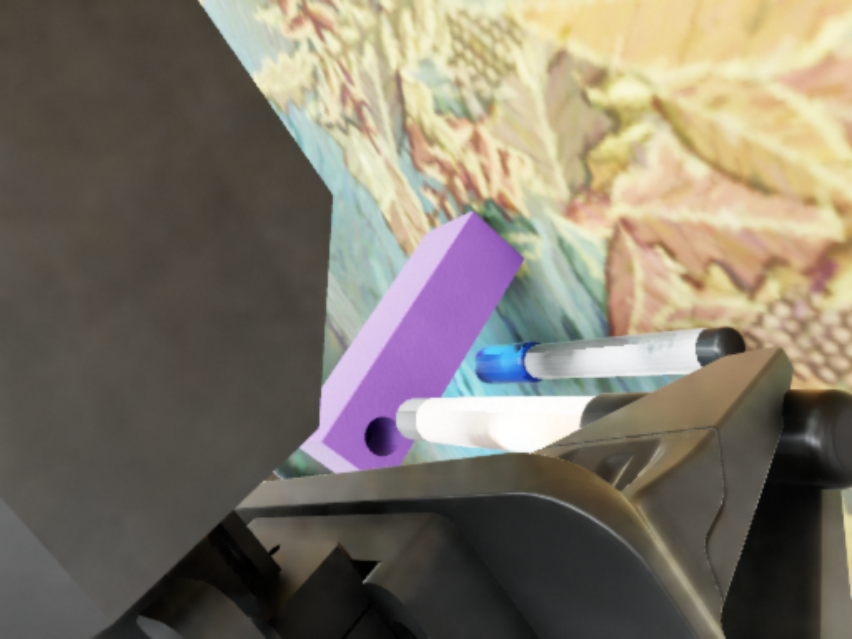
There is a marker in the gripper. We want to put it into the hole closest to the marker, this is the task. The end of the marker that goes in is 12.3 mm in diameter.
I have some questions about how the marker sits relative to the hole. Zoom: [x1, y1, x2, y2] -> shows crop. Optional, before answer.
[300, 290, 530, 520]
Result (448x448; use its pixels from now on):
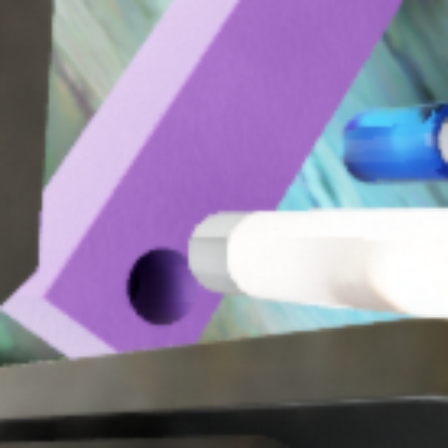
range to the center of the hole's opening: 24.8 cm
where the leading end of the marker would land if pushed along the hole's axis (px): (134, 252)
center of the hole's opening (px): (162, 286)
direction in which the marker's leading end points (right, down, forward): [-0.45, 0.10, 0.89]
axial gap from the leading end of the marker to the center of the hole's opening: 3.25 cm
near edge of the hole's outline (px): (127, 285)
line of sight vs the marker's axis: 26 degrees
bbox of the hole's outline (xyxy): [127, 248, 197, 325]

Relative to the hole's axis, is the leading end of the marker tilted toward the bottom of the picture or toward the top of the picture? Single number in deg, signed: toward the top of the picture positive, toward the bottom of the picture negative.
1
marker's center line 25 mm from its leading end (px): (299, 256)
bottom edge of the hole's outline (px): (161, 325)
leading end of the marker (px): (218, 252)
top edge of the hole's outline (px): (164, 247)

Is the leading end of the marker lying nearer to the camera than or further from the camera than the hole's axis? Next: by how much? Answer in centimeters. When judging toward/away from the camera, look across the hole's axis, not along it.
nearer, 0.55 cm

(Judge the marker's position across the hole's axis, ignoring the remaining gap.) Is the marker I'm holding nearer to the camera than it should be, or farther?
It's nearer than it should be.
